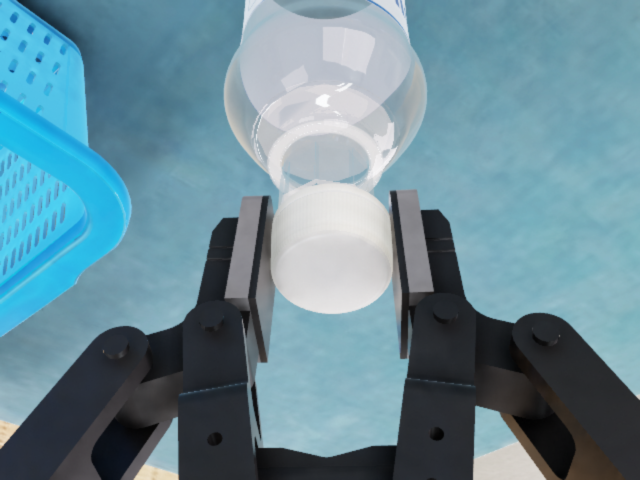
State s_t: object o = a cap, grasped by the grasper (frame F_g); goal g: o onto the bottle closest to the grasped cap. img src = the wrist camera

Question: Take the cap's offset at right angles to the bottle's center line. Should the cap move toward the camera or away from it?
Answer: toward
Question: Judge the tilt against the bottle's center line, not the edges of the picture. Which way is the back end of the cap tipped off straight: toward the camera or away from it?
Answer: The back end is tipped toward the camera.
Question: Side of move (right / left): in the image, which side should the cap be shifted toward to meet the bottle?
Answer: Left
